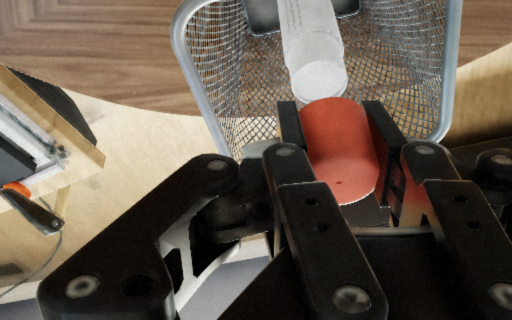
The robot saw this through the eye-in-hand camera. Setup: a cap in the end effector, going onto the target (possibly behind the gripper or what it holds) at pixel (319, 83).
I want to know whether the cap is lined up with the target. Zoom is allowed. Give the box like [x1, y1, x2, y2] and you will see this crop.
[220, 0, 450, 230]
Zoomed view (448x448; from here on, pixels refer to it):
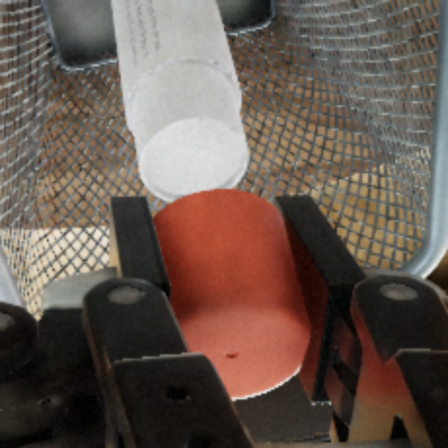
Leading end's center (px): (212, 244)
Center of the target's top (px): (193, 163)
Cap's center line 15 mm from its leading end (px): (223, 305)
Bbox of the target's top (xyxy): [139, 117, 248, 204]
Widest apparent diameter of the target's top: 111 px
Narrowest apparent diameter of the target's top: 84 px
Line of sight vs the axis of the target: 40°
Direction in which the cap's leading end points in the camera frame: [-0.02, -0.74, 0.67]
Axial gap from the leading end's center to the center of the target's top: 30.7 mm
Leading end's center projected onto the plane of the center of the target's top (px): (191, 139)

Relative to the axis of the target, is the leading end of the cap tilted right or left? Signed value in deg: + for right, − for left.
1

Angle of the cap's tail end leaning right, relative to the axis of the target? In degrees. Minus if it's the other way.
-1

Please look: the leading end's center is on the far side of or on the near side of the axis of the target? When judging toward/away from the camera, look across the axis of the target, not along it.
Near side

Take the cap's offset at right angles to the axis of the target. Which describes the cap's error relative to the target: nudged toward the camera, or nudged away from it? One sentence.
It's nudged toward the camera.
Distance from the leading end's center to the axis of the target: 6.2 mm
